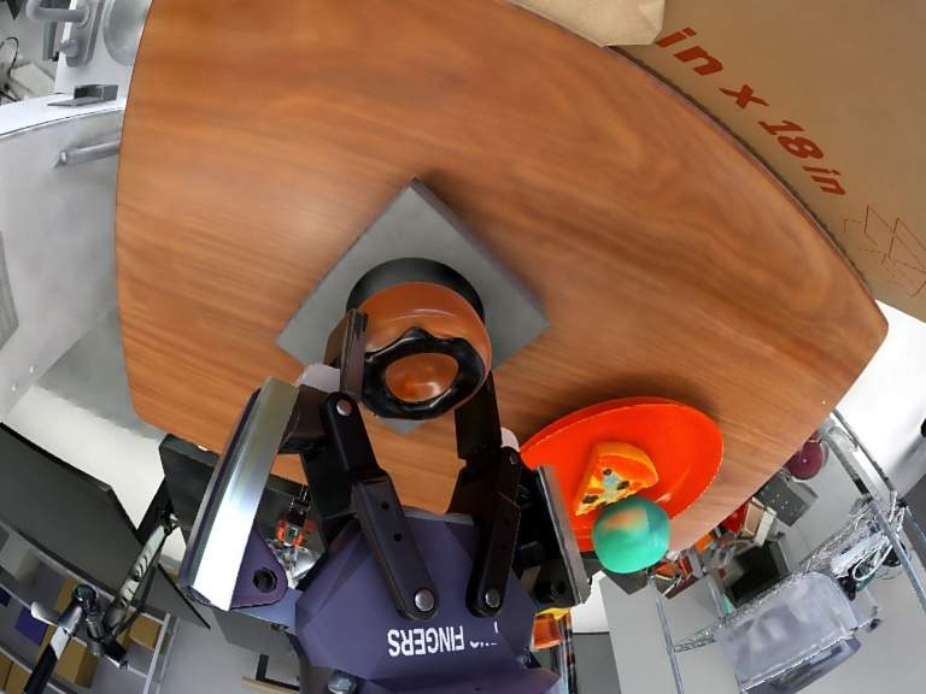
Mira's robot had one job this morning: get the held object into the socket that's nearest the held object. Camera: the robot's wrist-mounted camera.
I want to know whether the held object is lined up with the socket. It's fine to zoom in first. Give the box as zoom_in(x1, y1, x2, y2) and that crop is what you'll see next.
zoom_in(300, 200, 530, 430)
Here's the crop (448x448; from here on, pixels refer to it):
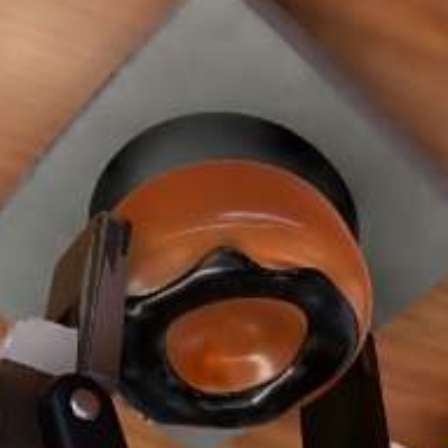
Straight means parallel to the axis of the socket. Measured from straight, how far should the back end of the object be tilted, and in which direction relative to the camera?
3.3°, toward the camera
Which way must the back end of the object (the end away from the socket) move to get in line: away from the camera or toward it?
Toward it
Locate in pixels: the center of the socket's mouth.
(221,241)
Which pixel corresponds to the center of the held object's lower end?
(217,270)
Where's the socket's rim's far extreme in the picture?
(203,348)
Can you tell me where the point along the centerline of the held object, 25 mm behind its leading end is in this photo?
(236,347)
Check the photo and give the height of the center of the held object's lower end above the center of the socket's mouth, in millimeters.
13.1 mm
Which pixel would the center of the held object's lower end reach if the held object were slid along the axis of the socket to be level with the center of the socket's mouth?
(222,241)
